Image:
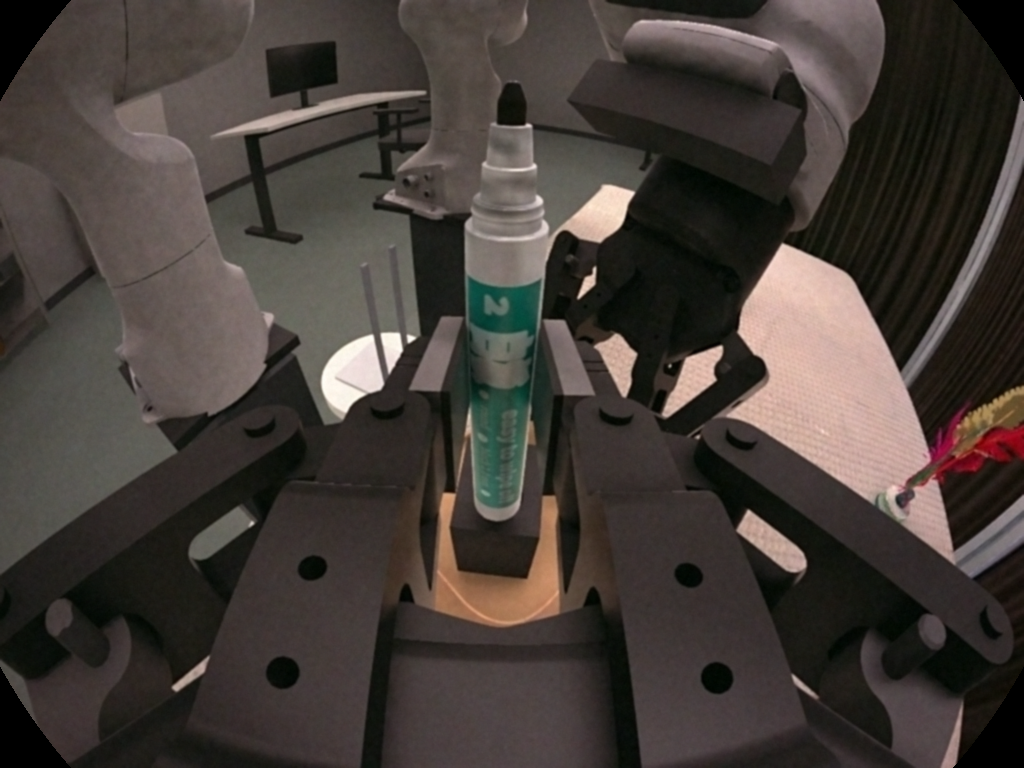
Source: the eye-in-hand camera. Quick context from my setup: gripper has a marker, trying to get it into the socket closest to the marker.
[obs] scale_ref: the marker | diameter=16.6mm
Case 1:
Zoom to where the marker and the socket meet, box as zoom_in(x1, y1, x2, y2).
zoom_in(370, 380, 570, 580)
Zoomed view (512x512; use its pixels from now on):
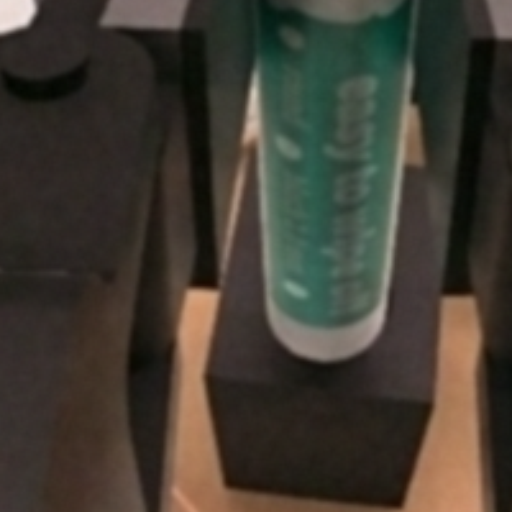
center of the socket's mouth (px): [335, 295]
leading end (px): [326, 310]
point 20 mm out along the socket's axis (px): [340, 227]
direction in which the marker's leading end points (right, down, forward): [-0.04, 0.71, 0.70]
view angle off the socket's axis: 29.0°
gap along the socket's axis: 12.3 mm
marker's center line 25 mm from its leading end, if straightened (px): [331, 214]
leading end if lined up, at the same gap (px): [338, 255]
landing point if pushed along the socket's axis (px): [324, 347]
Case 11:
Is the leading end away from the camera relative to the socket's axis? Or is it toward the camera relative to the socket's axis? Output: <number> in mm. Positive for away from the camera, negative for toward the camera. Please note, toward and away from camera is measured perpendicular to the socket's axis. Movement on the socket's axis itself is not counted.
-9.4
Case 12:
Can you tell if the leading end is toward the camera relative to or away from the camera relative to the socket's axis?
toward
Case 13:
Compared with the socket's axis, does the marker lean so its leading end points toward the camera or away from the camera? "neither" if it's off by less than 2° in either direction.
neither
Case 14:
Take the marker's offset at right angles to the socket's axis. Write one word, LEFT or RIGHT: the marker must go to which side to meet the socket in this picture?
RIGHT
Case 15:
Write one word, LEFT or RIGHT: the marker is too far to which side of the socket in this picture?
LEFT
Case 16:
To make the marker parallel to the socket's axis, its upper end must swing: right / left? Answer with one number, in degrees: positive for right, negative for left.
0.7
